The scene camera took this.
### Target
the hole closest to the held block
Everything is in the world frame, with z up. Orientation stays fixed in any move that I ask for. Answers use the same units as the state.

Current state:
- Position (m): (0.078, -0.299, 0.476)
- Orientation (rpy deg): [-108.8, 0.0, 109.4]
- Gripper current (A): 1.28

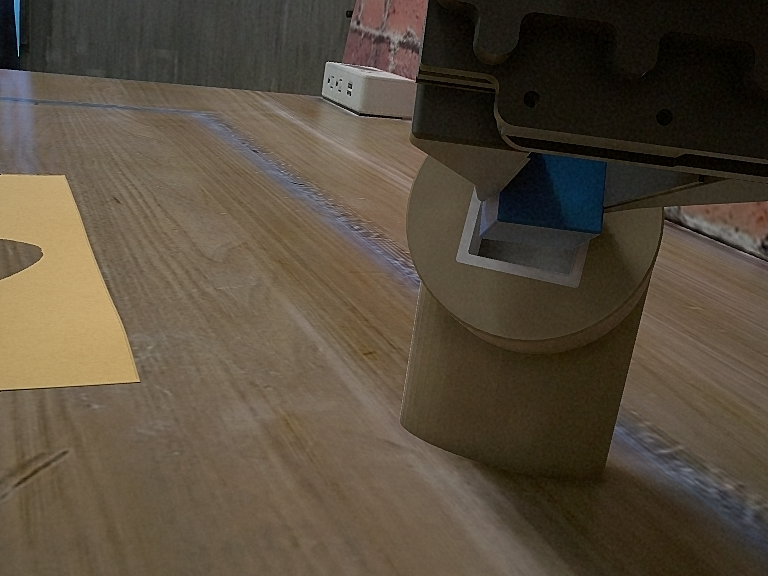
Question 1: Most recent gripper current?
1.28 A
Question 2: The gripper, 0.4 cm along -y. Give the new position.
(0.078, -0.303, 0.476)
